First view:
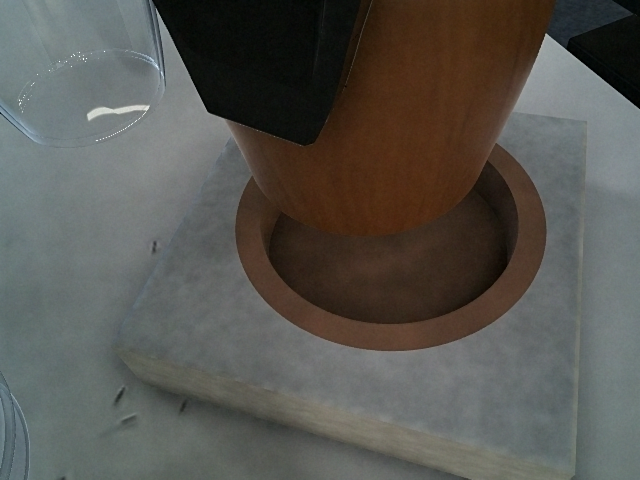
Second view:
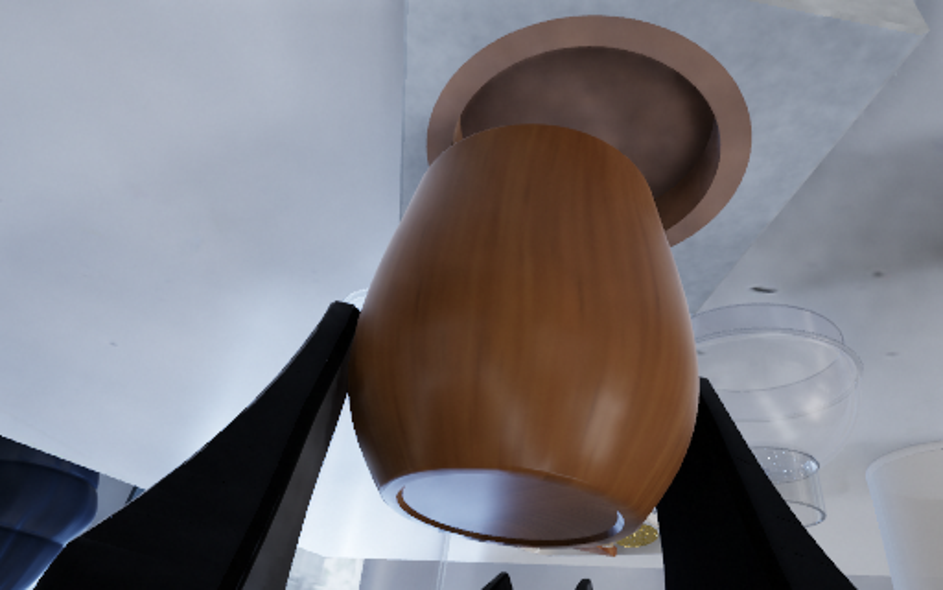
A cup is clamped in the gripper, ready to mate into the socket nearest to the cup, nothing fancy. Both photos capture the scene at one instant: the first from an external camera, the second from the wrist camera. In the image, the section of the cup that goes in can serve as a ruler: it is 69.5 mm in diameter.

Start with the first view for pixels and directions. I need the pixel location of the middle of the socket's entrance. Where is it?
[386, 210]

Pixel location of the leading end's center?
[364, 143]

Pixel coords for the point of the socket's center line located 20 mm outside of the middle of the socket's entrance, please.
[387, 160]

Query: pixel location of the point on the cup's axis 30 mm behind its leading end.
[364, 51]

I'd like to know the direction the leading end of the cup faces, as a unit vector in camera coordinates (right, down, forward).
[0.07, 0.58, 0.81]

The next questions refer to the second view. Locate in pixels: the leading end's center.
[531, 219]

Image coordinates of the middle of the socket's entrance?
[579, 168]

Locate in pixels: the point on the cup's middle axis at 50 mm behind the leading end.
[518, 378]

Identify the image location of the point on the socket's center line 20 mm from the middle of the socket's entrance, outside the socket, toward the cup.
[576, 220]

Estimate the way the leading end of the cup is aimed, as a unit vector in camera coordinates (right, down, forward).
[0.12, -0.80, 0.59]

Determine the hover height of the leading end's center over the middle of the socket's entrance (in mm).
14.5 mm

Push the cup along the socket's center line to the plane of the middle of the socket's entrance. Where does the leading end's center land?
[536, 183]

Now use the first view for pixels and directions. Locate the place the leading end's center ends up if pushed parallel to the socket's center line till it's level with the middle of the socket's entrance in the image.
[365, 179]

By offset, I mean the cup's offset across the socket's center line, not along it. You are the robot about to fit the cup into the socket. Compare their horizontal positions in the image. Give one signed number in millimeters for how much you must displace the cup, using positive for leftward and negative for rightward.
-6.0 mm

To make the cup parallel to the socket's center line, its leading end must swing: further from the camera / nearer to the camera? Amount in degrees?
Nearer, 2°

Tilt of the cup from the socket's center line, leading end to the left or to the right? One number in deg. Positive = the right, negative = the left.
-1

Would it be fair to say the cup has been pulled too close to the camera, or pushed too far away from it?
pushed

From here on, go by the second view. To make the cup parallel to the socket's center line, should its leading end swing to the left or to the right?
Right

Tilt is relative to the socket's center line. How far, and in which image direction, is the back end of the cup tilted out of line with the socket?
2° to the right
